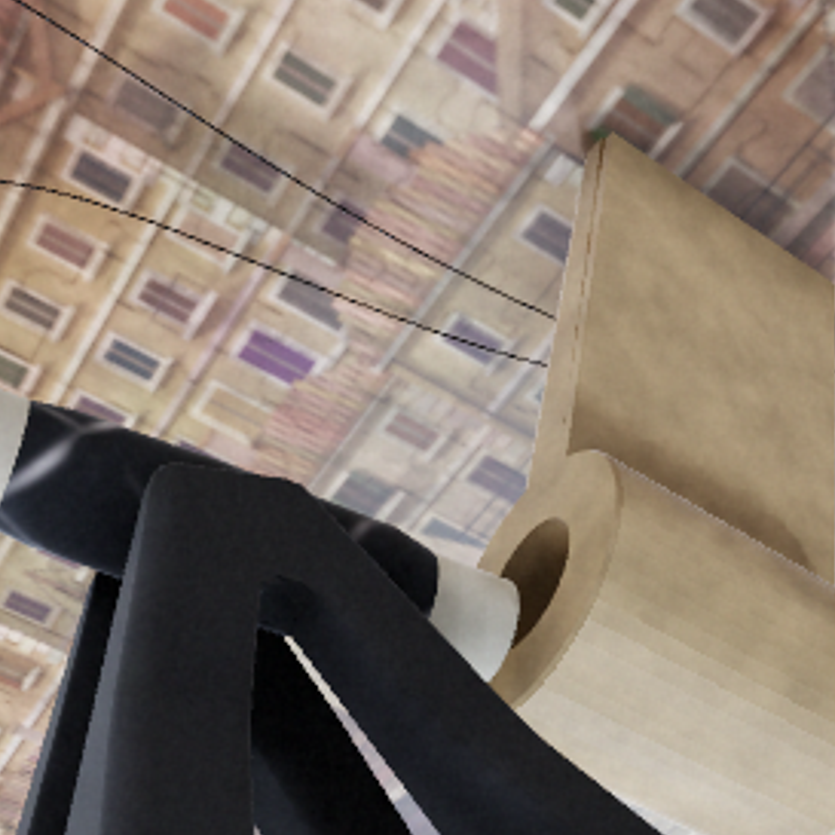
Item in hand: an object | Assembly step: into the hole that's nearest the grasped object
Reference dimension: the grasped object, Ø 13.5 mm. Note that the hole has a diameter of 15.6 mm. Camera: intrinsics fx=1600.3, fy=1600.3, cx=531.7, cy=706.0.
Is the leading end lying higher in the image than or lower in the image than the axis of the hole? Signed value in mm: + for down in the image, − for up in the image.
+6.2
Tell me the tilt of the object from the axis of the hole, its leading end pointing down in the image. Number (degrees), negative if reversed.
-6
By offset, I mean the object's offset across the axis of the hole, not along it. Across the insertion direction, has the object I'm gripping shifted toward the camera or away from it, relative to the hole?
It has shifted toward the camera.
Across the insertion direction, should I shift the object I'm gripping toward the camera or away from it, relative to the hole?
I should shift it away from the camera.
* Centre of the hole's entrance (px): (525, 585)
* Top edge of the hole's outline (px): (559, 517)
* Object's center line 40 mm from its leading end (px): (107, 497)
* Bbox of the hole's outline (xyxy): [483, 517, 569, 653]
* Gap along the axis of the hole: 2.9 mm
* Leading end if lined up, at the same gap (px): (502, 573)
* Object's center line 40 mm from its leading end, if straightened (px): (124, 451)
